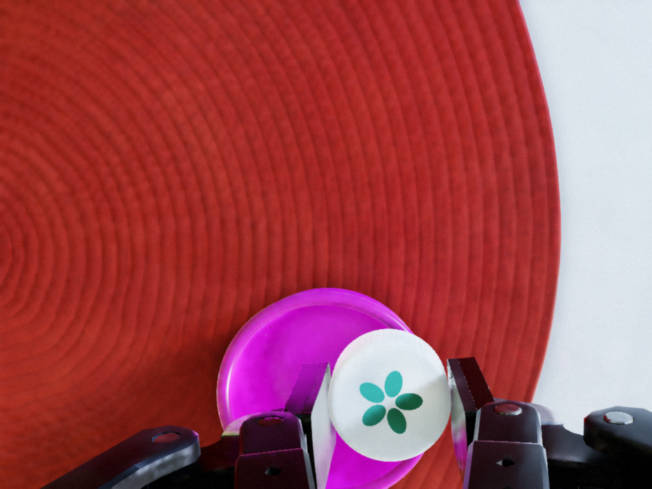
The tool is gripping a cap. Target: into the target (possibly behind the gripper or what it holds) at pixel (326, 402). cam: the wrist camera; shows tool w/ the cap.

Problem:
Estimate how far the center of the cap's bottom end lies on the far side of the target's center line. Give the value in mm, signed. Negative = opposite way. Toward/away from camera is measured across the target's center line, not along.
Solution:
-7.8

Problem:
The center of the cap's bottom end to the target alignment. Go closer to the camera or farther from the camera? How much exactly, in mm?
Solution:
7.8 mm farther

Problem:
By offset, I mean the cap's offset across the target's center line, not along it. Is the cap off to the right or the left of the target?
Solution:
It's off to the right.

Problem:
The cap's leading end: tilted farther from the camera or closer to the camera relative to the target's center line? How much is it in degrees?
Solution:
5° farther

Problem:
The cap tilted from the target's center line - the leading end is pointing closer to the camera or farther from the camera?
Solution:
farther
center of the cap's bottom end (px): (389, 384)
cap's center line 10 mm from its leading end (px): (389, 395)
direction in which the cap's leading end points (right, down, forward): [0.09, -0.08, 0.99]
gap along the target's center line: 2.9 mm
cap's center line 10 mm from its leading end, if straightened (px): (389, 399)
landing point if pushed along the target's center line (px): (388, 380)
